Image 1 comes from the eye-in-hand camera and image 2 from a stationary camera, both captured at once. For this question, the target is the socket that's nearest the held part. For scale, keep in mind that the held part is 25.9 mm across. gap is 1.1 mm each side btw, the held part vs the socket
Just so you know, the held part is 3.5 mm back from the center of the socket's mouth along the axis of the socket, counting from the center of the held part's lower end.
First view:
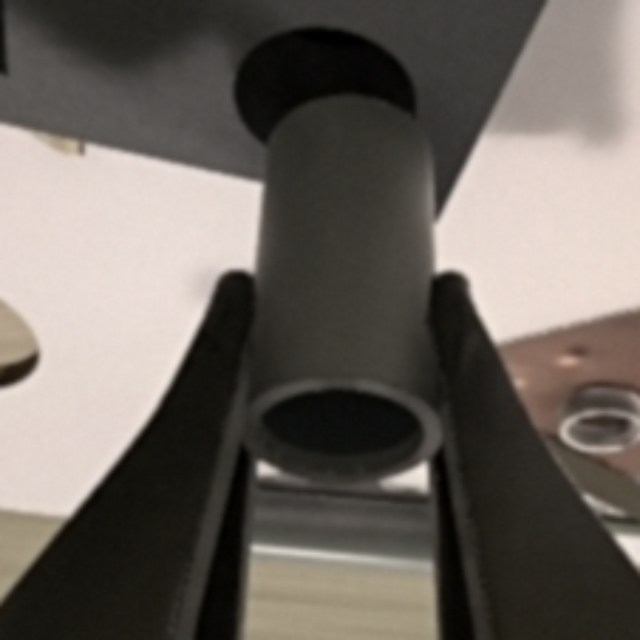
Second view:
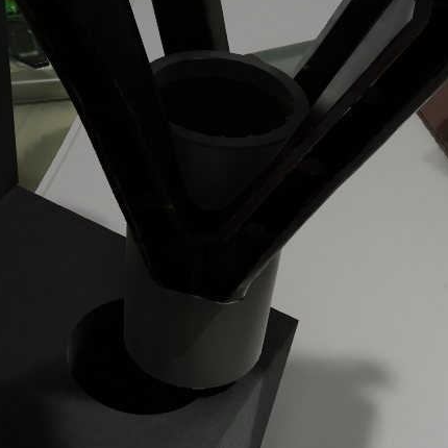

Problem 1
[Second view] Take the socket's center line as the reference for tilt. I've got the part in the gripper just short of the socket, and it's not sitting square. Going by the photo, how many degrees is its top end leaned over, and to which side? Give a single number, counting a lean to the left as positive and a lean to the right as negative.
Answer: 2°
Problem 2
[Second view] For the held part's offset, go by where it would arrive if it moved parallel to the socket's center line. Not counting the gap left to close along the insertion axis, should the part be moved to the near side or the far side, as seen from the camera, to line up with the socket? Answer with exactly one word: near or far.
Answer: near
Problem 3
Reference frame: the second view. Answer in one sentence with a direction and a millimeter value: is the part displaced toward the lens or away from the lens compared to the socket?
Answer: It is displaced 2 mm away from the lens.
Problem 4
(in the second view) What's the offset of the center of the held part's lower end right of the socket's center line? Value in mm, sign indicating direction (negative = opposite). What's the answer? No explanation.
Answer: +9
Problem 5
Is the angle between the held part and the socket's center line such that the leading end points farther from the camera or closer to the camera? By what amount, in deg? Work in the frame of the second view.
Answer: Closer, 4°
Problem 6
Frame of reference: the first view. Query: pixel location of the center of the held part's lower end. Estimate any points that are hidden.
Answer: (348, 159)
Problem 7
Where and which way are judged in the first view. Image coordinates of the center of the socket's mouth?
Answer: (324, 102)
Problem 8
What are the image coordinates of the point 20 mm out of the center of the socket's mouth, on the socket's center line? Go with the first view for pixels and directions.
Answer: (310, 200)
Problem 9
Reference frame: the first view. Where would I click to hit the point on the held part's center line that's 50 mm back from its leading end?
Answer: (340, 434)
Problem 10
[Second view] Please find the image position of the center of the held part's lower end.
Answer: (193, 337)
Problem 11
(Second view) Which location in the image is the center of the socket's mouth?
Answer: (143, 352)
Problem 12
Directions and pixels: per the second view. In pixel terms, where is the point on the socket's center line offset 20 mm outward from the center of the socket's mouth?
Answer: (150, 279)
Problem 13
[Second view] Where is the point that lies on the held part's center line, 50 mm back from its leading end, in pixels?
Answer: (221, 96)
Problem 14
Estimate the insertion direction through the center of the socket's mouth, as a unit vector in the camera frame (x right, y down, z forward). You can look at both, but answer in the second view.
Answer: [-0.15, 0.60, 0.79]
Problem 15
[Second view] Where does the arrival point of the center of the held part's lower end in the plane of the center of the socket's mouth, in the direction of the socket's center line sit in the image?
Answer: (191, 349)
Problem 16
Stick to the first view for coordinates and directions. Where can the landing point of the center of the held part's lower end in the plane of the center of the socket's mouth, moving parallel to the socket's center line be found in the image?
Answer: (350, 143)
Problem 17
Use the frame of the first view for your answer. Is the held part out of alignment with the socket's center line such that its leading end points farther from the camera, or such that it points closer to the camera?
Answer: Farther
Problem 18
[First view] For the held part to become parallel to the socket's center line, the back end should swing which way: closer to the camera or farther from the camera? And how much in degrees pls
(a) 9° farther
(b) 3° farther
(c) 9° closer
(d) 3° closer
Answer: b
